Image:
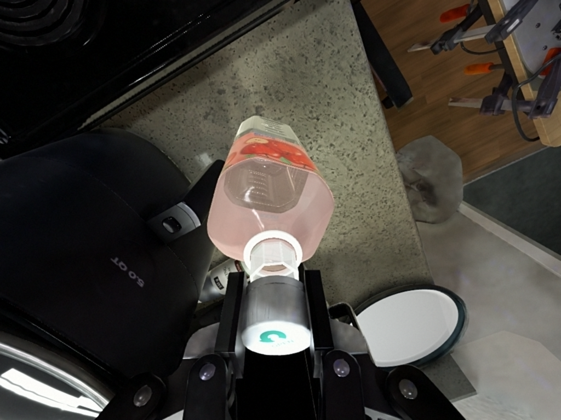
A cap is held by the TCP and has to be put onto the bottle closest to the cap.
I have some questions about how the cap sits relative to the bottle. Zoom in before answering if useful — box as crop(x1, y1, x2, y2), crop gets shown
crop(210, 270, 350, 410)
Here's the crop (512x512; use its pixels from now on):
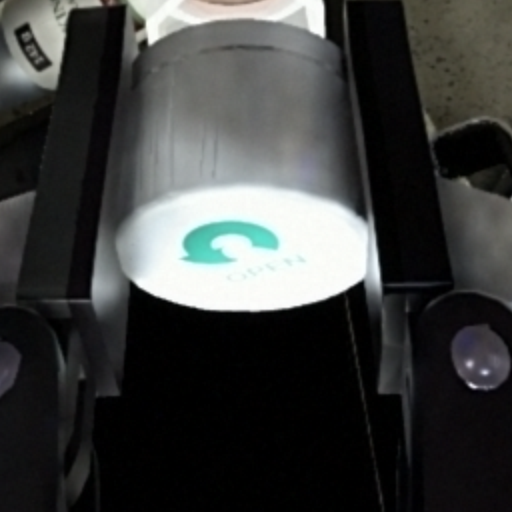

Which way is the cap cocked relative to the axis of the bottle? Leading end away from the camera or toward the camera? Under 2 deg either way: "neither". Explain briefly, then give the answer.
If it were straight, the cap would be seen about 46° from end-on
It's seen about 56° from end-on
Its tail end leans 56 - 46 = 10° away from the camera, so its leading end points toward the camera
=> toward

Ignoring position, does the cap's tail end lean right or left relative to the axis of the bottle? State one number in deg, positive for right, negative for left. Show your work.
Leading end at (243, 93)
20 mm back along its center line: (243, 248)
If it were straight, that would be at (255, 228)
The difference has a component of 13.6 px left
At about 8.89 px/mm, that's 13.6 / 8.89 = 1.5 mm
Its tail end leans asin(1.5 / 20) = 4° that way, so its leading end points right
=> -4

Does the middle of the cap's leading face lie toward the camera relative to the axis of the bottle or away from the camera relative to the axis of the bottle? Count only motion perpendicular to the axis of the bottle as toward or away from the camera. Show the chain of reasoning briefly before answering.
Leading end at (243, 93), bottle at (237, 43)
Gap along the axis ≈ 5.2 mm
Pushed straight on, it lands at (240, 64)
Its miss has a component of 21.6 px away from the camera
Scale that way ≈ 5.6 px/mm
Offset = 21.6 / 5.6 = 3.9 mm
=> away
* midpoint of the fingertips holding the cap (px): (240, 49)
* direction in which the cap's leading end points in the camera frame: [-0.01, -0.61, 0.79]
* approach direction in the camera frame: [-0.08, -0.45, 0.89]
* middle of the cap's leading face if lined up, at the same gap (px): (240, 71)
